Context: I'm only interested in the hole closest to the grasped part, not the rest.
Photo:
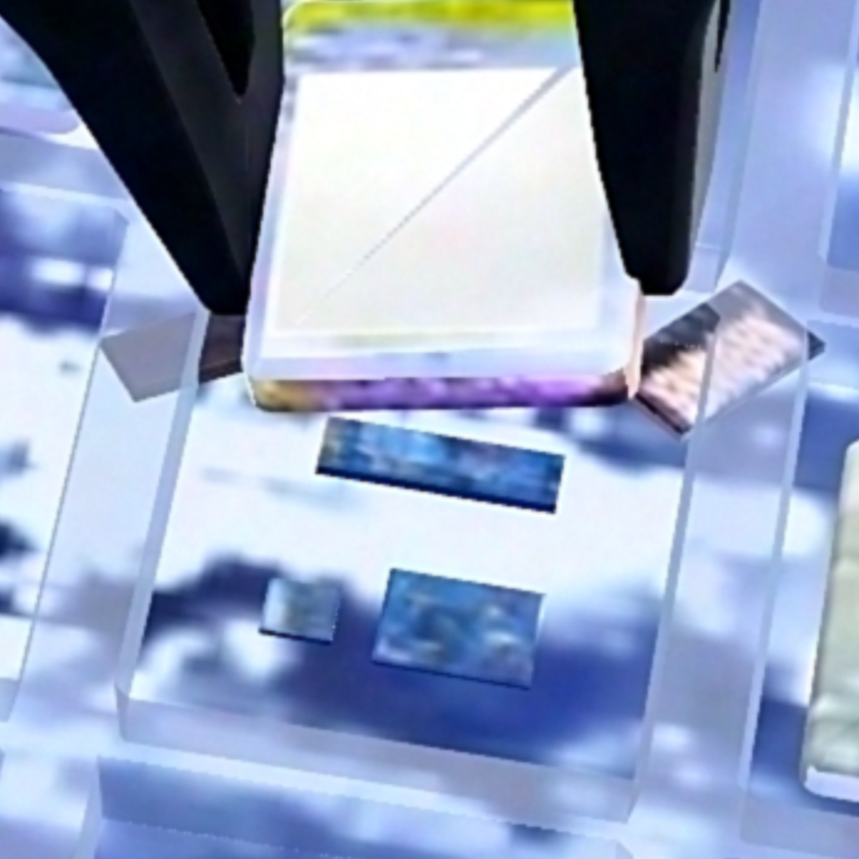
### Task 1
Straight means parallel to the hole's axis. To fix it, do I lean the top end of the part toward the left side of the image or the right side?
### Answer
Right side

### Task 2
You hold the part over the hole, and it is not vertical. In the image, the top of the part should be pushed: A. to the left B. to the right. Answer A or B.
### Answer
B

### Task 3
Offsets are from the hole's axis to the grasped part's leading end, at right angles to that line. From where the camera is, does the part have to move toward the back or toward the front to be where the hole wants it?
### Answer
front

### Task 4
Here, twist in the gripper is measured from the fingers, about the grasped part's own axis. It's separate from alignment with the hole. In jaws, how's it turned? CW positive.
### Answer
-3°

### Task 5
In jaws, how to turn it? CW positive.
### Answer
+3°

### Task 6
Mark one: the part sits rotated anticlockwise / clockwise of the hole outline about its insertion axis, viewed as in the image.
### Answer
anticlockwise

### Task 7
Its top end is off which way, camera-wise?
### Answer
Toward the camera.

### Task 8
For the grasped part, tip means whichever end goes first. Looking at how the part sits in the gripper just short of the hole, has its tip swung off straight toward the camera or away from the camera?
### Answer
Its tip has swung 9° away from the camera.

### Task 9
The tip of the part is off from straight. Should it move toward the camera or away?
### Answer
toward
